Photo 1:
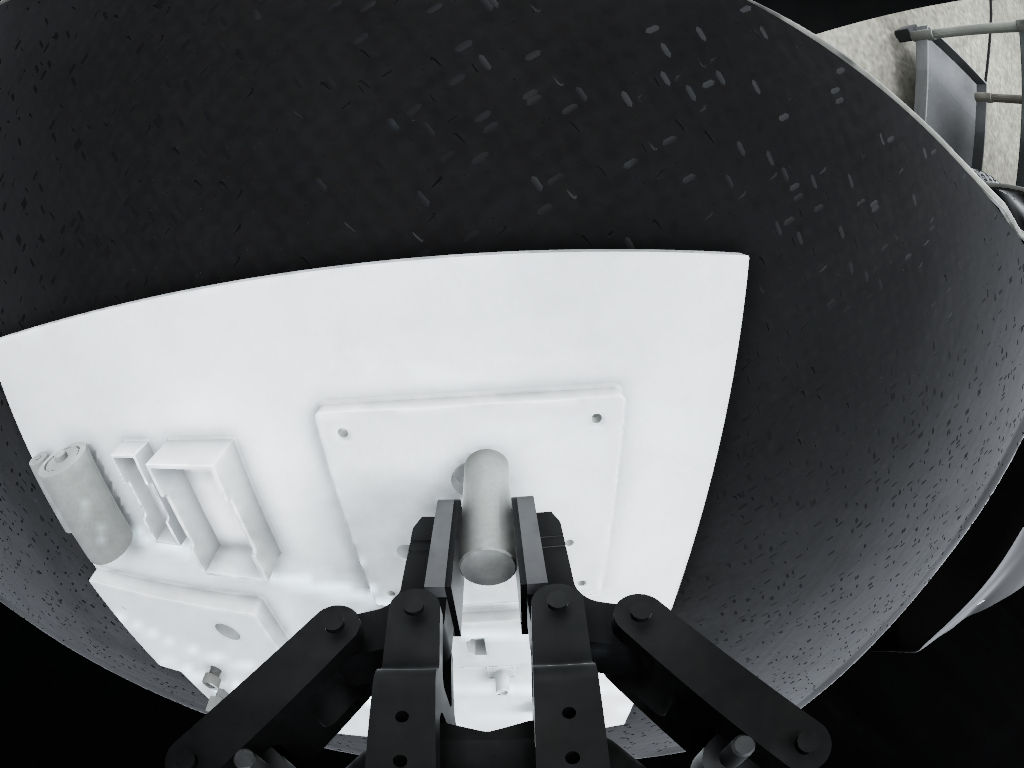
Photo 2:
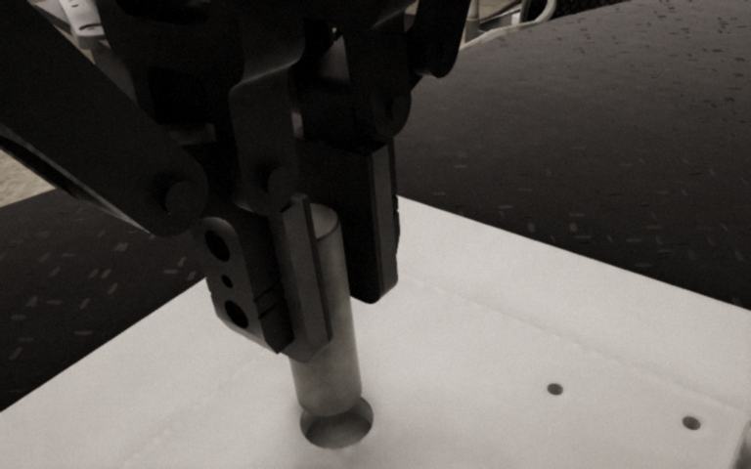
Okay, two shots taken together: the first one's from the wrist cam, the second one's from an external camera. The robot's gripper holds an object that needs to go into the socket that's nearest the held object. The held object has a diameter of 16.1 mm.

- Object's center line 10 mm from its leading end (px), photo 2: (324, 362)
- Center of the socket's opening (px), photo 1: (474, 480)
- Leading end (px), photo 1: (486, 466)
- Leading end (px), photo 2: (329, 392)
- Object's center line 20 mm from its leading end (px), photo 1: (487, 501)
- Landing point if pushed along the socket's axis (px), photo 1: (486, 465)
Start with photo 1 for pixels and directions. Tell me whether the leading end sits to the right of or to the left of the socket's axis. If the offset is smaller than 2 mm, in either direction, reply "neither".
Right
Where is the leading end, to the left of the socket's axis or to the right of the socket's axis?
Right
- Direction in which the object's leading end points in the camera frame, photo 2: [0.08, 0.83, 0.55]
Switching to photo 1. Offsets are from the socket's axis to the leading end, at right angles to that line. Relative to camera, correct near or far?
Far
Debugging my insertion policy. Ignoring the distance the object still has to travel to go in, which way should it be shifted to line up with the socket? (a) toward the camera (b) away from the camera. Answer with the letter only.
b
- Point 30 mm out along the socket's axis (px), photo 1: (474, 537)
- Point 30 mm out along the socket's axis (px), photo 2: (323, 321)
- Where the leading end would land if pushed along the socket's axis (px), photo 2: (329, 393)
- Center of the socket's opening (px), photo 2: (336, 418)
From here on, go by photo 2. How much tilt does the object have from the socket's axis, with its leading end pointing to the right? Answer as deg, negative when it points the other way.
+1
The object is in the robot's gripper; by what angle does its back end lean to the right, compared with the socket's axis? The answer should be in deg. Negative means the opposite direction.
-1
